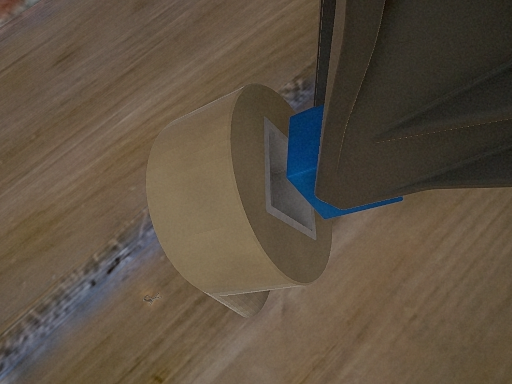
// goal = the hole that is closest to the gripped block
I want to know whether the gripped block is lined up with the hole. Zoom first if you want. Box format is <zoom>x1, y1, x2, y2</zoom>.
<zoom>200, 60, 430, 290</zoom>
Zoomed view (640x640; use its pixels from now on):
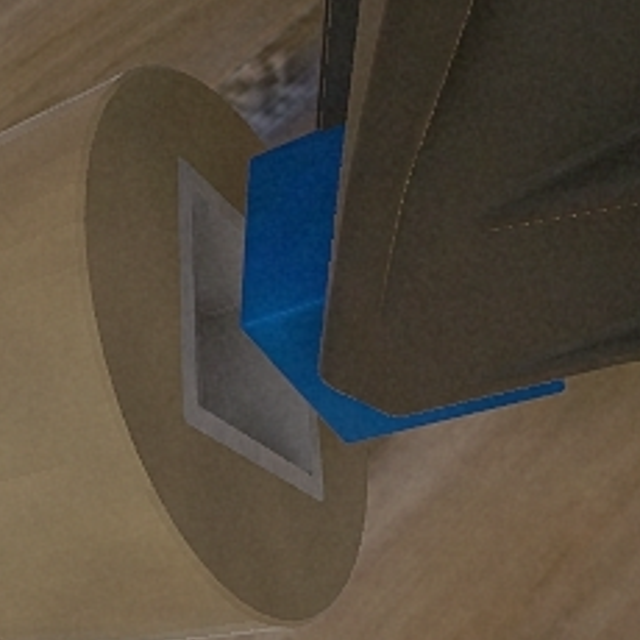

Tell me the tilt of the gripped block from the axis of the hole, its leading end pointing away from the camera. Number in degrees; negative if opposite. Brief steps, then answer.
If it were straight, the gripped block would be seen about 69° from end-on
It's seen about 69° from end-on
Its tail end leans 69 - 69 = 0°
So: 0

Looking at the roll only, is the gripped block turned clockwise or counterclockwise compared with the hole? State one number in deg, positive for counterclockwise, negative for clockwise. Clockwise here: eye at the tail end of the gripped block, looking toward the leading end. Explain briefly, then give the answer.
Across its leading end, its midline runs from (294, 392) to (297, 224)
Matched to the hole, that would run from (305, 402) to (287, 212)
So it's rolled about 12° clockwise
So: -12

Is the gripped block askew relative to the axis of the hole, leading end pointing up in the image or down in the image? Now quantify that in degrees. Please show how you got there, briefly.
Leading end at (295, 302)
10 mm back along its center line: (377, 276)
If it were straight, that would be at (377, 277)
The difference has a component of 1.4 px up in the image
At about 9.04 px/mm, that's 1.4 / 9.04 = 0.2 mm
Its tail end leans asin(0.2 / 10) = 1° that way, so its leading end points down in the image
So: 1° down

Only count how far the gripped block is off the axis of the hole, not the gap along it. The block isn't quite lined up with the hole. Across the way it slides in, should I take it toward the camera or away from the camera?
away

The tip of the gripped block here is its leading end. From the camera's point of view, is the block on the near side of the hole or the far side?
The near side.

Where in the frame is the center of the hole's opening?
(254, 336)

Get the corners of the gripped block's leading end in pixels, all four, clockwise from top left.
(246, 156), (341, 283), (344, 447), (236, 328)

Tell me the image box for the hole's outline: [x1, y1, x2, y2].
[190, 185, 313, 476]

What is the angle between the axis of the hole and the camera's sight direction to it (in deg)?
66

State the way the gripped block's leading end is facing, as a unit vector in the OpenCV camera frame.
[-0.83, 0.26, 0.50]

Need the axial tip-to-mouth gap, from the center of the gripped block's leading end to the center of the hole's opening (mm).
7.4

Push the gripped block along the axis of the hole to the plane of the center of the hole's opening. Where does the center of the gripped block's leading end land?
(239, 320)

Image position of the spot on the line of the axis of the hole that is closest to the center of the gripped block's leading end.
(309, 319)
